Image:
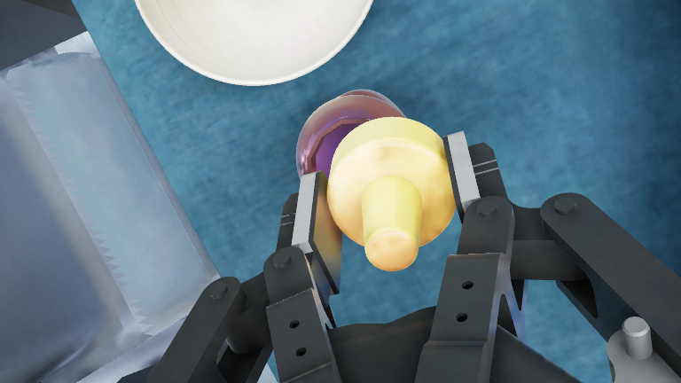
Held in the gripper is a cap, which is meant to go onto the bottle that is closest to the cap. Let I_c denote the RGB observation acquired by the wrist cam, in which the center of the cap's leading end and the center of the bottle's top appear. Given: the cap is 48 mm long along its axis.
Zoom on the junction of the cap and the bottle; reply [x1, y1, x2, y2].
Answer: [230, 0, 560, 330]
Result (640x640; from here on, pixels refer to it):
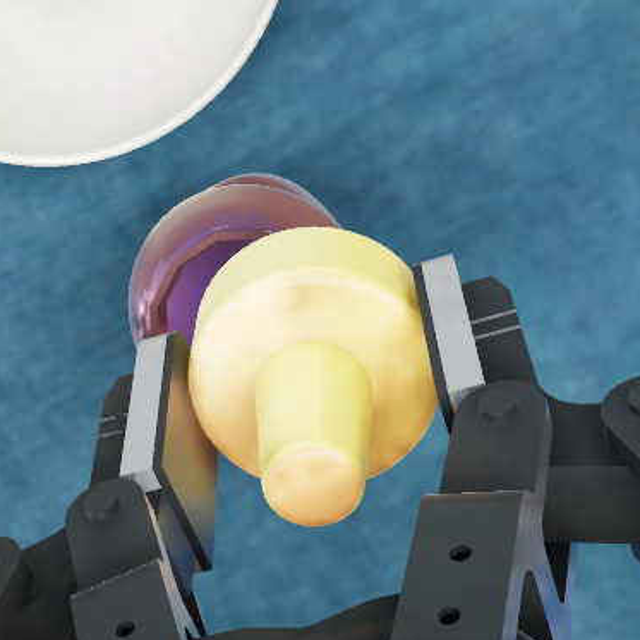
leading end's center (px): (314, 332)
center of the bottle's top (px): (244, 326)
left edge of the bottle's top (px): (148, 326)
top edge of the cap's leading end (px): (315, 223)
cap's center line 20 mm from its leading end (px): (313, 390)
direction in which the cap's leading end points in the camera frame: [0.07, -0.49, 0.87]
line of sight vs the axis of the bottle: 6°
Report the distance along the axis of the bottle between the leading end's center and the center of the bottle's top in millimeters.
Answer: Can't tell exactly from nearly end-on: probably 0 to 16 mm. A look from the side would settle it.
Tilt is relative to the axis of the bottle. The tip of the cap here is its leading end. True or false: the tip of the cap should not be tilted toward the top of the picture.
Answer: True
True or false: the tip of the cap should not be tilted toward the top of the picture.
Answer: True
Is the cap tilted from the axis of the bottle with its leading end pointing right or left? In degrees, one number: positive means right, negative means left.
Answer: 0
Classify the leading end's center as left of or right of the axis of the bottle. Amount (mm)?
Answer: right, 12.8 mm
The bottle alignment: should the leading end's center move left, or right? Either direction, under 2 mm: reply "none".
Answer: left
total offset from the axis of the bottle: 12.8 mm
